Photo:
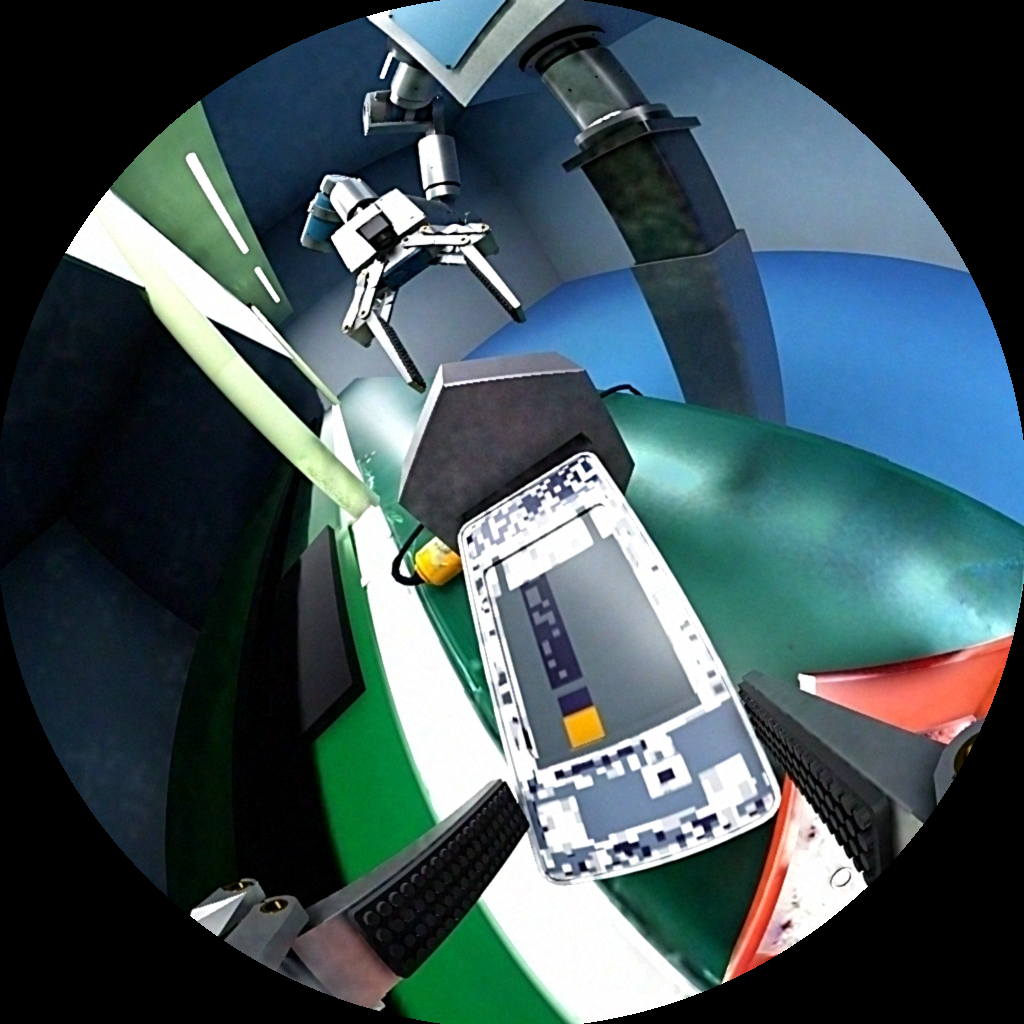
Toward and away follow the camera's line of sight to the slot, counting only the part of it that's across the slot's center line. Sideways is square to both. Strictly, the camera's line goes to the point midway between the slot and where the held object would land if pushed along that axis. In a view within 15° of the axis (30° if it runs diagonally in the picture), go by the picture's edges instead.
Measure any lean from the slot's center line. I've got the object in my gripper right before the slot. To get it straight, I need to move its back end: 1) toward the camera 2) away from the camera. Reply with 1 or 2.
1

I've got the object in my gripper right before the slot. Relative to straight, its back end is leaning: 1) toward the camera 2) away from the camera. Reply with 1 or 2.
2

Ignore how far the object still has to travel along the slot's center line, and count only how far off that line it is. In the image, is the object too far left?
Yes

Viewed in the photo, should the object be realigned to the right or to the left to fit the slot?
Right
